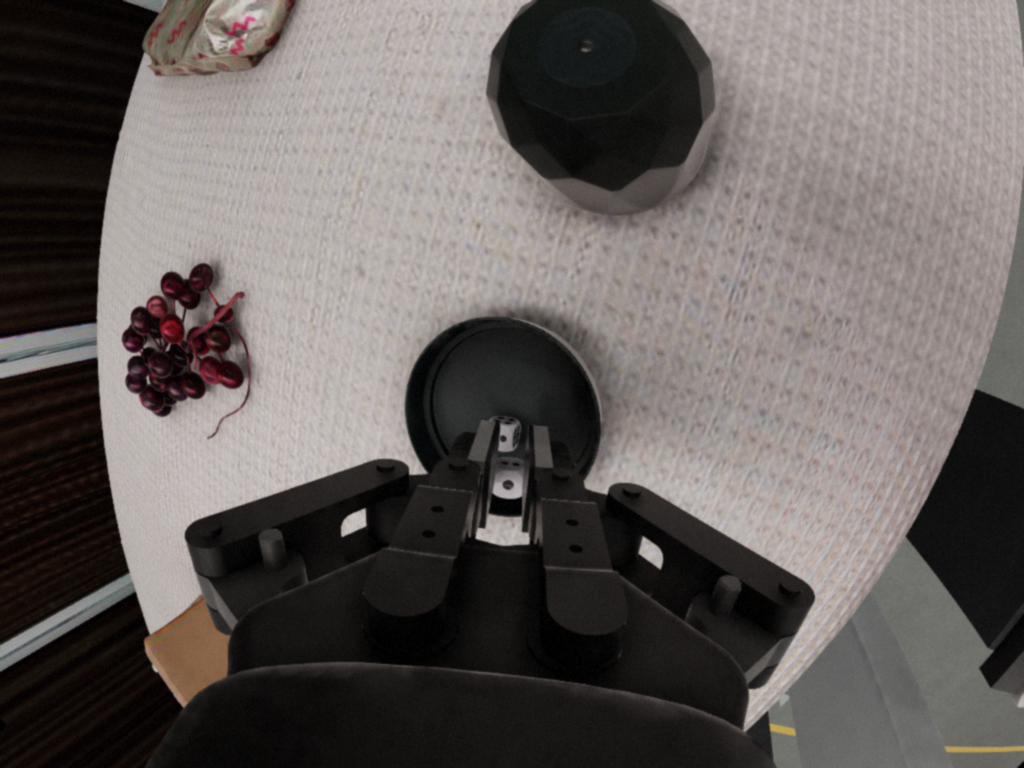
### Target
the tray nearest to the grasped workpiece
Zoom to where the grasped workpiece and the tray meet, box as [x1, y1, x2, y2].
[320, 160, 800, 640]
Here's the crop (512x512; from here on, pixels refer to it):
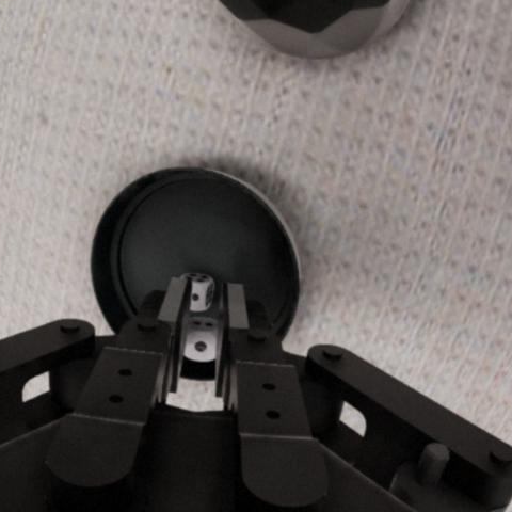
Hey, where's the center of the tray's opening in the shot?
(186,280)
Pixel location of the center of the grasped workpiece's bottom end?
(202,331)
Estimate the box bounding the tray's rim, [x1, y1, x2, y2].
[93, 170, 295, 377]
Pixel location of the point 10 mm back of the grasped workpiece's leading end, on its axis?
(200,344)
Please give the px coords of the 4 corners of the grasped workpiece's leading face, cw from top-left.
(187,315), (220,318), (216,346), (185,343)
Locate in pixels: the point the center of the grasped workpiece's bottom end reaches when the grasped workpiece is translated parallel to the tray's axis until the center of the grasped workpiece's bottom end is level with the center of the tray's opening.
(207,325)
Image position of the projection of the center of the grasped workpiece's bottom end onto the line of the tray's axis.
(180,285)
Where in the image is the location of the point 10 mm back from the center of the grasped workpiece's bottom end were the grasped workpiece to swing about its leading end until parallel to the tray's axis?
(192,342)
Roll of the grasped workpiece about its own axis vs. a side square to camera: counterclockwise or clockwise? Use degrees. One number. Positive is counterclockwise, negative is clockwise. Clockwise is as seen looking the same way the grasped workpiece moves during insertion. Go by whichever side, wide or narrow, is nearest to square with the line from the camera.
0
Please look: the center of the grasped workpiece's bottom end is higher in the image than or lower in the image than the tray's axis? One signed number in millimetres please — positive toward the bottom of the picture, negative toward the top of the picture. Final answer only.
16.4
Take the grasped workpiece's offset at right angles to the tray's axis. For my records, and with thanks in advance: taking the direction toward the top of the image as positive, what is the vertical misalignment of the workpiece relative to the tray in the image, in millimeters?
-16.4 mm
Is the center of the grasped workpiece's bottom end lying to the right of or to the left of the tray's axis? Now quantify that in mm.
7.8 mm right
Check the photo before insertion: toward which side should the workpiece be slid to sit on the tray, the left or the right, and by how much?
The left, 7.8 mm
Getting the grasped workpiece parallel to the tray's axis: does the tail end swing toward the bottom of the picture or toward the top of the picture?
Up
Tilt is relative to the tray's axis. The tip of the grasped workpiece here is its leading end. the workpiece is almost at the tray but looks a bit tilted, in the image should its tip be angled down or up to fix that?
its tip should be angled down.
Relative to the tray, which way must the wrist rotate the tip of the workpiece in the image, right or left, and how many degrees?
Right, 16 degrees
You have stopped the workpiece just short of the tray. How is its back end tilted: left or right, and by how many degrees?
Right, 16°
